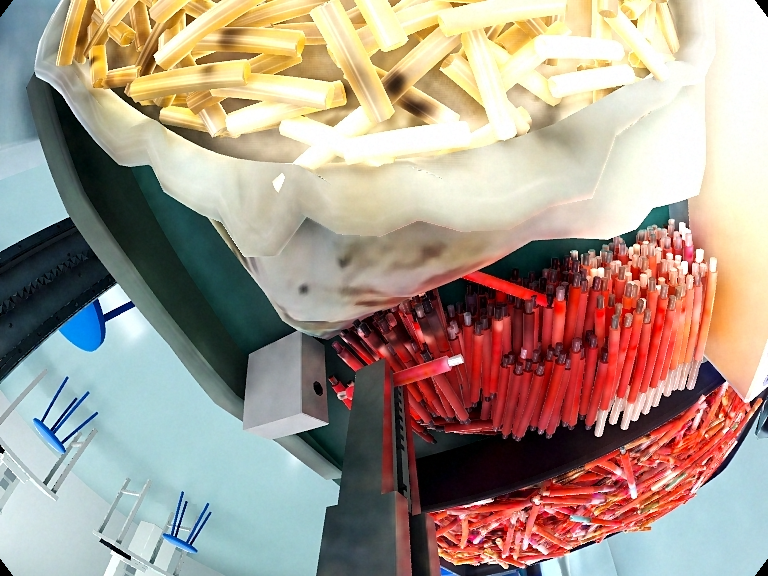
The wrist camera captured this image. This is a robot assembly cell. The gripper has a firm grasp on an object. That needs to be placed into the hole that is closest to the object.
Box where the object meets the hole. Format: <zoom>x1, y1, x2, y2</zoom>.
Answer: <zoom>270, 360, 370, 460</zoom>
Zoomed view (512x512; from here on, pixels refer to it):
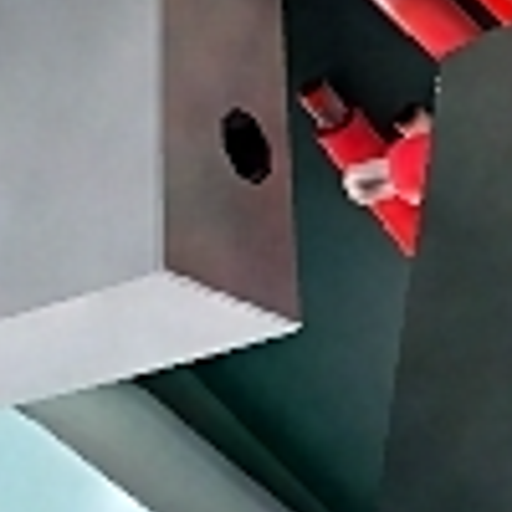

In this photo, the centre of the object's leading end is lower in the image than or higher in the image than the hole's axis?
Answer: lower

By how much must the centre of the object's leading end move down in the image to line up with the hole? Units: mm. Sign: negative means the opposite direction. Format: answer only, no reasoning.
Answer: -6.0

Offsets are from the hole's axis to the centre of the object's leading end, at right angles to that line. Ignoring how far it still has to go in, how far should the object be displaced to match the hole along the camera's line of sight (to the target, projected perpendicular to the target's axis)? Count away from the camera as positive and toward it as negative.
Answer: +4.9 mm

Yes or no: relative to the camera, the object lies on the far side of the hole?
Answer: No
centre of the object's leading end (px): x=353, y=186
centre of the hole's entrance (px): x=246, y=146
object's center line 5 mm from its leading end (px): x=404, y=172
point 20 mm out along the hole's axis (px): x=445, y=71
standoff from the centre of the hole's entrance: 11.3 mm
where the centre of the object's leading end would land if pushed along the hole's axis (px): x=241, y=224
